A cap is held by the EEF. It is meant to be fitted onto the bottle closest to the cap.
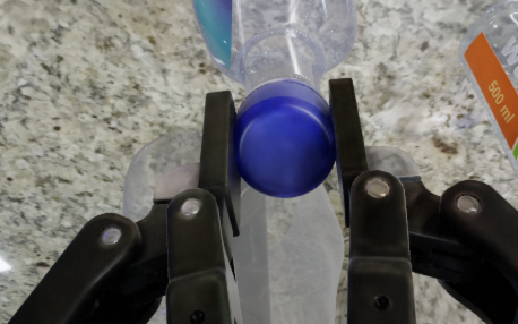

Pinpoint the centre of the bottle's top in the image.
(283, 102)
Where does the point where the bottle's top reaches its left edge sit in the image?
(245, 105)
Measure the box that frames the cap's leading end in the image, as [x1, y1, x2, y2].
[235, 77, 333, 171]
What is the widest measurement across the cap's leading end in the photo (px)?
98
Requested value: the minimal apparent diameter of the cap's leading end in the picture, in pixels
93
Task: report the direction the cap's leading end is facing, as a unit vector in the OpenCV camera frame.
[0.05, -0.20, 0.98]
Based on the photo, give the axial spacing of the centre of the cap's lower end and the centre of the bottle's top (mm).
11.4
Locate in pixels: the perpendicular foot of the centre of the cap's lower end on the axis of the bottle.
(285, 126)
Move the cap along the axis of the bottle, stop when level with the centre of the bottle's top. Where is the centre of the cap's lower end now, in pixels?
(282, 101)
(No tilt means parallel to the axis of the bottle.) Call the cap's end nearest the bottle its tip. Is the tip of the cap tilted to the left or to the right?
The tip is tilted to the right.
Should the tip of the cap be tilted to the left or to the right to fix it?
The tip should be tilted to the left.
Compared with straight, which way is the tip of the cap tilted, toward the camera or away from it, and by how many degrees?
Away from the camera, 27°
